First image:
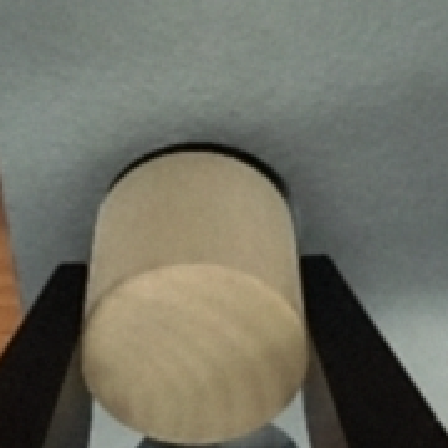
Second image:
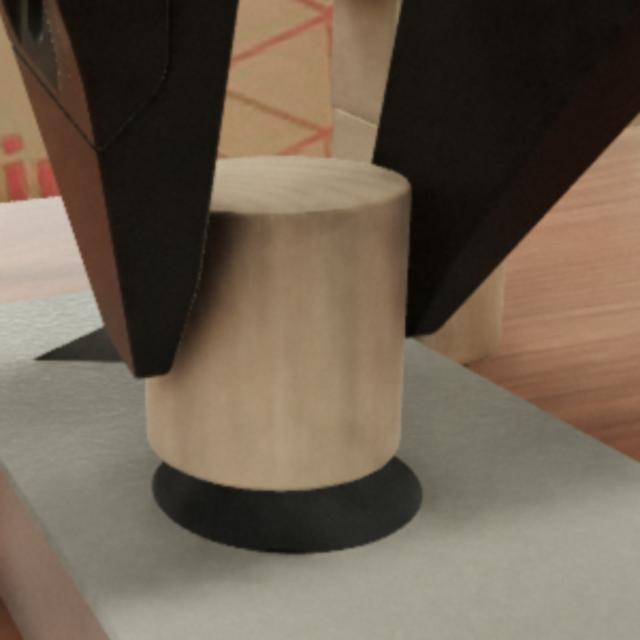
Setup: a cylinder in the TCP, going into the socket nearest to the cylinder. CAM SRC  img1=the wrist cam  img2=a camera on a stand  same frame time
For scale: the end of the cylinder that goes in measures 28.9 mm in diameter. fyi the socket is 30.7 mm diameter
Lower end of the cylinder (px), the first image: [194, 236]
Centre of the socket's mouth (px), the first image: [198, 231]
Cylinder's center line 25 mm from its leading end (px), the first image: [194, 340]
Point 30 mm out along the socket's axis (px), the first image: [195, 356]
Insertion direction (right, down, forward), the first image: [0.04, -0.54, 0.84]
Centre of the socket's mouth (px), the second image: [284, 483]
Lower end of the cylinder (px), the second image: [271, 435]
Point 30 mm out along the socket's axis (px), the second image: [287, 233]
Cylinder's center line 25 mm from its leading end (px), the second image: [274, 226]
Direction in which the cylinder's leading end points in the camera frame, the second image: [0.04, 0.94, 0.34]
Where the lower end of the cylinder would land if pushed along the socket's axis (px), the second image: [270, 475]
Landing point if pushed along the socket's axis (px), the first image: [194, 217]
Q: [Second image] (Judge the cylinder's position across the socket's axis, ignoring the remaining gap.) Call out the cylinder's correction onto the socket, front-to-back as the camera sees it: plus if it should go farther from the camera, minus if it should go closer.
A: -2.1 mm
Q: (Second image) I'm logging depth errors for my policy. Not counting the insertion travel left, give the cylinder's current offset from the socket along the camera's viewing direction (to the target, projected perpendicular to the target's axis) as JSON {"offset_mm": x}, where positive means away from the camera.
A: {"offset_mm": 2.1}
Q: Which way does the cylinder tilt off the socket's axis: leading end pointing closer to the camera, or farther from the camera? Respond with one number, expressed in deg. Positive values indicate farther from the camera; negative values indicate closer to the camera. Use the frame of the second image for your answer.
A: -1
